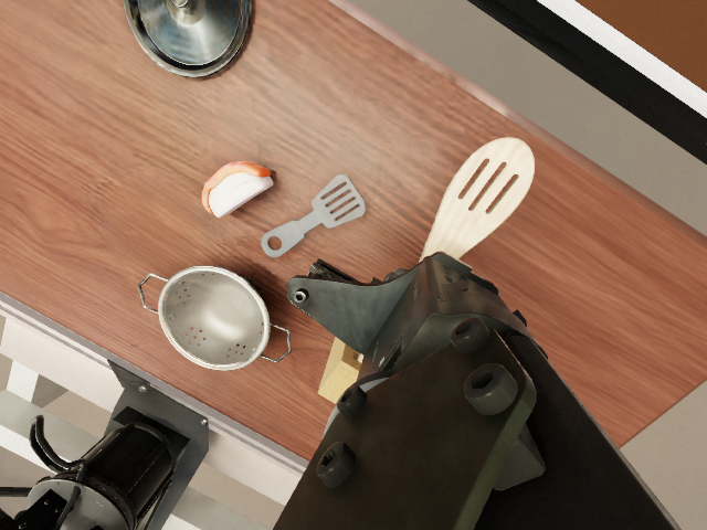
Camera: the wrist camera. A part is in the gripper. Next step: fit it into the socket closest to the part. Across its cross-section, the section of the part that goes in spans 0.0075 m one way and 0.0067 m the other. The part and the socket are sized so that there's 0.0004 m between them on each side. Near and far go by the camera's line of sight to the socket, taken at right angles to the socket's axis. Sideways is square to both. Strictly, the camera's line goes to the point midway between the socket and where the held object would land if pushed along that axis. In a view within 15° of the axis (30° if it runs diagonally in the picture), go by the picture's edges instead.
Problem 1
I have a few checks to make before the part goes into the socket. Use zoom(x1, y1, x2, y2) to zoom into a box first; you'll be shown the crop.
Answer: zoom(300, 310, 420, 430)
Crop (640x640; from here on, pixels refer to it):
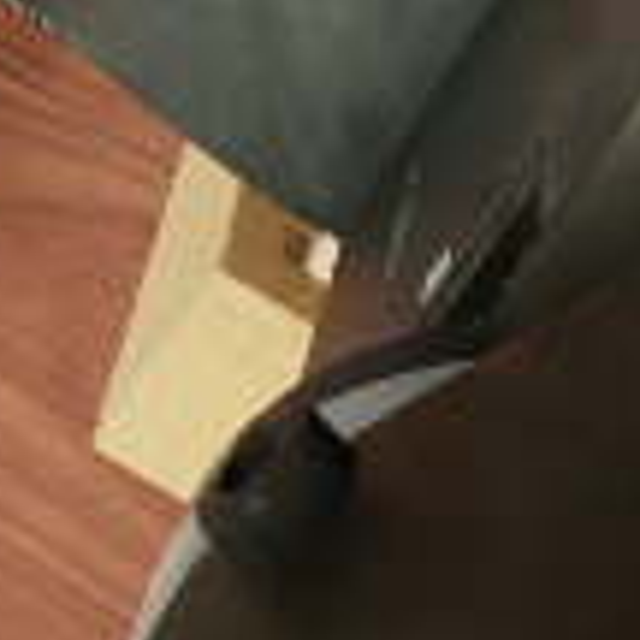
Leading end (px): [332, 272]
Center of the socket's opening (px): [312, 257]
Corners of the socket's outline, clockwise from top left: [286, 222], [343, 256], [339, 293], [280, 257]
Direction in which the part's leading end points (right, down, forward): [-0.46, 0.78, 0.43]
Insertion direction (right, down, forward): [-0.52, 0.80, 0.29]
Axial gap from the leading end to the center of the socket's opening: 1.9 mm
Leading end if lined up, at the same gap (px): [320, 246]
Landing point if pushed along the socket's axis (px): [323, 284]

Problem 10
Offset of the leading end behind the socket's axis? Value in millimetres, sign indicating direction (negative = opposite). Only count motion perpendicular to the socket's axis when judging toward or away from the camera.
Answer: -3.1

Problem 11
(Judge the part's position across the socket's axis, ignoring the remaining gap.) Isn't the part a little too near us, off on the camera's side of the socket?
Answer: Yes

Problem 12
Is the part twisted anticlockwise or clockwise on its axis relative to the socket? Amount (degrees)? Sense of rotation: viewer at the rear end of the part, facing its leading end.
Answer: Hard to tell from this view: somewhere between 10° clockwise and 33° anticlockwise. I'd look again from closer, or from another side.

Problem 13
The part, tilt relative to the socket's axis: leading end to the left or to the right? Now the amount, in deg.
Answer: 0°
